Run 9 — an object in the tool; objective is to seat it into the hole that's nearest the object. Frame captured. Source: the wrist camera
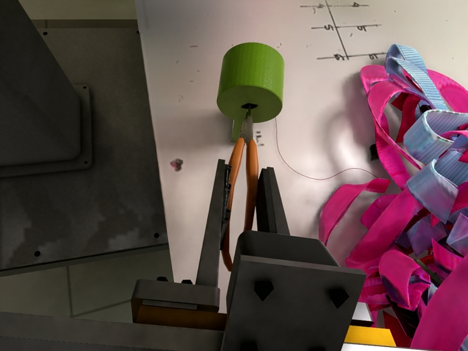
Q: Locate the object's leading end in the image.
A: (249, 104)
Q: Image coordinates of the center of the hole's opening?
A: (249, 106)
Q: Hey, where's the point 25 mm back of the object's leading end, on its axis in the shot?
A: (246, 138)
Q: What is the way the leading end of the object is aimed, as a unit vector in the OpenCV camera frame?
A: [0.11, -0.94, 0.32]
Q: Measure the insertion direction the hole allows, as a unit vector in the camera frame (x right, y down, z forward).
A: [0.10, -0.94, 0.33]
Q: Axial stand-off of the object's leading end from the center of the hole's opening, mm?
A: 1.0 mm
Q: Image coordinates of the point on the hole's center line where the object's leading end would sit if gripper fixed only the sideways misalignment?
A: (249, 107)
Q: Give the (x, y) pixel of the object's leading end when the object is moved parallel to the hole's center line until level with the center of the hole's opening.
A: (249, 103)
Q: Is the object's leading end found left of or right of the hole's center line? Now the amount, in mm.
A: right, 0.2 mm
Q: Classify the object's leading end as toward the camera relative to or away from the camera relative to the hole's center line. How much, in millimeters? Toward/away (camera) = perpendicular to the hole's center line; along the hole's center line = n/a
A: toward, 3.2 mm
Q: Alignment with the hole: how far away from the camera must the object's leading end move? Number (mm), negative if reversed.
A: 3.2
